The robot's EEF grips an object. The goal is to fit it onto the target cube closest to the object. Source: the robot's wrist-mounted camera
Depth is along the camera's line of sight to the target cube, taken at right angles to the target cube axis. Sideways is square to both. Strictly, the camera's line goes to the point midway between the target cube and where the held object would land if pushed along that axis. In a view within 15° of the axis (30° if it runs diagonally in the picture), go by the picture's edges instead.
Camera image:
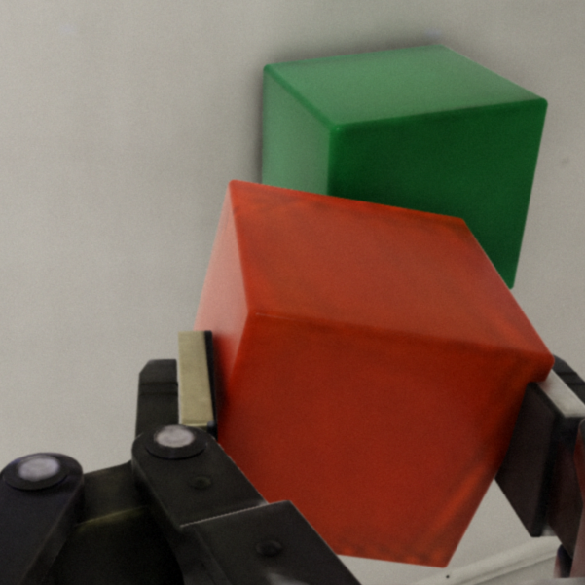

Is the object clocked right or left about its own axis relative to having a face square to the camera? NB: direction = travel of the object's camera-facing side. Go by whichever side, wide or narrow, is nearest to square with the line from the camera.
Right
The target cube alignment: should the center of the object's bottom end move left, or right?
Right
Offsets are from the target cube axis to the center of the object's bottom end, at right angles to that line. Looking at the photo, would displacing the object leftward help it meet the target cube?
No
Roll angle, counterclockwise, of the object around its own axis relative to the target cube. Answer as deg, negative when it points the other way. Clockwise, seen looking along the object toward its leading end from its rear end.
-13
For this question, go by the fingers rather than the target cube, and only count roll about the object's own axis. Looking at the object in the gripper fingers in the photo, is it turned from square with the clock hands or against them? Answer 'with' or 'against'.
with
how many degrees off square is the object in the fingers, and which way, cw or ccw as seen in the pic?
12° cw
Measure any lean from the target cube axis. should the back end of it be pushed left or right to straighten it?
right
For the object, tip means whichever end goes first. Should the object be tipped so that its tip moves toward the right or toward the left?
Its tip should move toward the left.
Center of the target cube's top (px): [431, 216]
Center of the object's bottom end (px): [315, 298]
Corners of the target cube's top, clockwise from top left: [331, 126], [552, 98], [516, 292], [321, 323]
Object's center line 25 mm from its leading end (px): [334, 367]
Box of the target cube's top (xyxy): [321, 98, 552, 323]
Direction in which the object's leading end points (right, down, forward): [0.00, -0.53, 0.85]
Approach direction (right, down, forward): [-0.20, -0.51, 0.84]
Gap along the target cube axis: 12.8 mm
